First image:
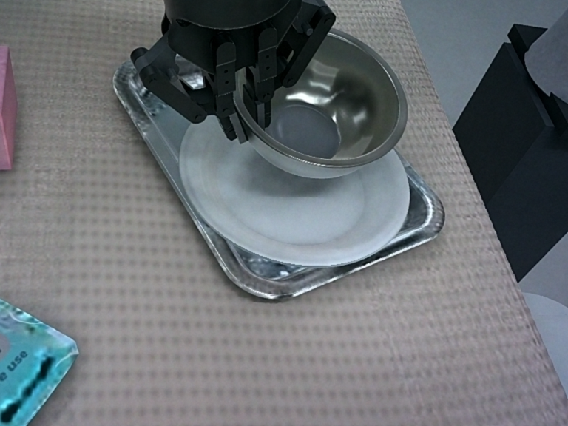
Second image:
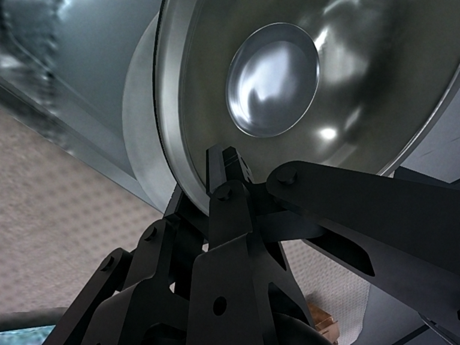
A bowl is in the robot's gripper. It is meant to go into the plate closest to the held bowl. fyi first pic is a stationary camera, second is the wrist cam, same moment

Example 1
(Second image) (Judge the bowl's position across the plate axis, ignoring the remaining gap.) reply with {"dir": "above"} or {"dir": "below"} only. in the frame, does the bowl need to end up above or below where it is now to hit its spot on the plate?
{"dir": "below"}

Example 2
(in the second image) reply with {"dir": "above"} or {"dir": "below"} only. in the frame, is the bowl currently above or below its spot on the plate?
{"dir": "above"}

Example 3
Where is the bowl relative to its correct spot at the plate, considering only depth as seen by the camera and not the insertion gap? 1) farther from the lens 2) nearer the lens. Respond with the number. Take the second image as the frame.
2

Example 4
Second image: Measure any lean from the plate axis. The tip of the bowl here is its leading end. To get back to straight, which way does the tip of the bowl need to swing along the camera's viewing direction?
Away from the camera

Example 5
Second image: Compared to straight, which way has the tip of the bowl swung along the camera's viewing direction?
Toward the camera

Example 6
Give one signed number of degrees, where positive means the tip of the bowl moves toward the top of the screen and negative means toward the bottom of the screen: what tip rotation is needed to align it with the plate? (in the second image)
-8

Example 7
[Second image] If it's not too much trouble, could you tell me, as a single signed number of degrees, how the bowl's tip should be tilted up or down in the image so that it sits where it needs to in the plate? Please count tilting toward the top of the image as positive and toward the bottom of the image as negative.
-8°

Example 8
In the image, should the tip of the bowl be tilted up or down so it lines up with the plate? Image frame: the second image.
down
